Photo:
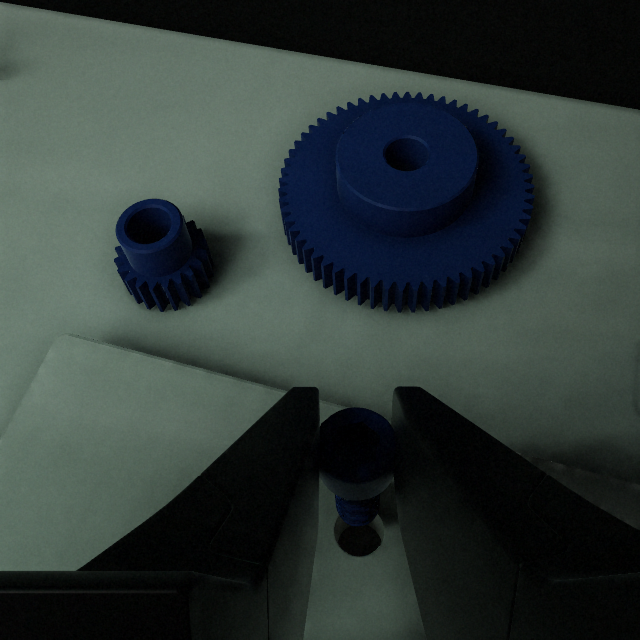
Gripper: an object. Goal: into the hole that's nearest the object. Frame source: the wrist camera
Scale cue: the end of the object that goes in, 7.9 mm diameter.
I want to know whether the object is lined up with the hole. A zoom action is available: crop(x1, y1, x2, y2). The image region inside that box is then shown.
crop(280, 370, 470, 560)
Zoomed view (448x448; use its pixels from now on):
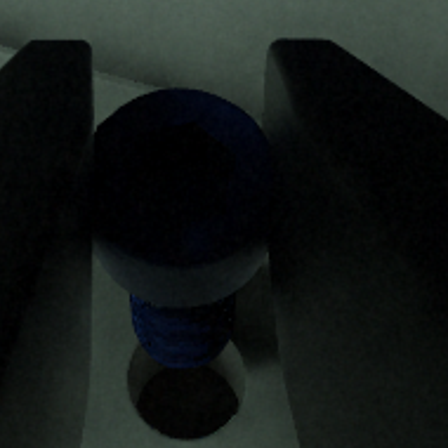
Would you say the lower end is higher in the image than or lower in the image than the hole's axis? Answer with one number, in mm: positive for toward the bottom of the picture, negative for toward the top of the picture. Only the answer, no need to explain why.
-3.7
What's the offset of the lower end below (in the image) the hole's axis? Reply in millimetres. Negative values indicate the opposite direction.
-3.7
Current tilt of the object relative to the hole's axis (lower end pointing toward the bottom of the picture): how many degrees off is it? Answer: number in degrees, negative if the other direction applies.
4
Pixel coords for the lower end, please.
(183, 317)
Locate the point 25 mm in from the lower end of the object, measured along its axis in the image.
(179, 190)
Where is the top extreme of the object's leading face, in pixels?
(181, 267)
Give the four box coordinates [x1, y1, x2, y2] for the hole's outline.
[129, 321, 244, 437]
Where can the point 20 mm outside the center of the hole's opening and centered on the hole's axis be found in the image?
(184, 310)
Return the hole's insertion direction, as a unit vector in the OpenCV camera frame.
[0.06, 0.49, 0.87]
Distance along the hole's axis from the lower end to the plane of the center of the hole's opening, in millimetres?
Can't tell exactly from nearly end-on: probably 0 to 11 mm. A look from the side would settle it.
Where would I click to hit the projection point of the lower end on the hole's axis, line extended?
(186, 366)
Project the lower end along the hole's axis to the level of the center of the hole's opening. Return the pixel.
(183, 331)
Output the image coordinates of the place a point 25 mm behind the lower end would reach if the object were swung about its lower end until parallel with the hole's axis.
(179, 215)
